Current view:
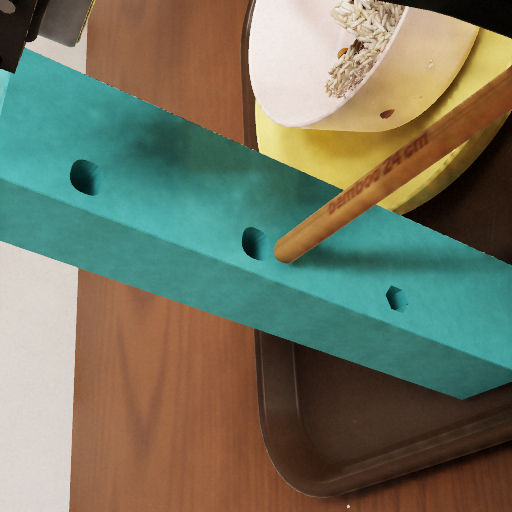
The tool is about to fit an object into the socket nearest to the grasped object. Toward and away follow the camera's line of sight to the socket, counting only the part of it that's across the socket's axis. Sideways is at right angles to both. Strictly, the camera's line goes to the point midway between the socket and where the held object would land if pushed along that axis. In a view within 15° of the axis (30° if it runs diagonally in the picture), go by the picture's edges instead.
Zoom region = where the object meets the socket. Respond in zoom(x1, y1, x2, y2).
zoom(220, 170, 350, 300)
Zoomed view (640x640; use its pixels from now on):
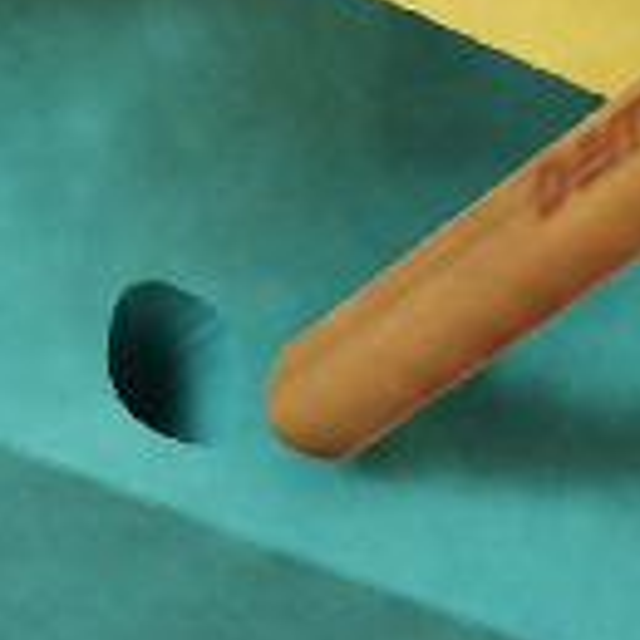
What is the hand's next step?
Swing the object's back end 3 deg away from the camera, pivoting on its leading end. Shift the object 6.6 mm up in the image and 5.3 mm toward the camera. Then slide it straight in.
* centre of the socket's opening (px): (176, 363)
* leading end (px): (306, 410)
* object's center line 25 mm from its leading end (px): (543, 239)
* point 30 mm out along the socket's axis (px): (481, 153)
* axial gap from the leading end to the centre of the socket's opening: 1.4 mm
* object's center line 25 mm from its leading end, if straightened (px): (563, 242)
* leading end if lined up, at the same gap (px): (189, 354)
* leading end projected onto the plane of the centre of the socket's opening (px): (292, 419)
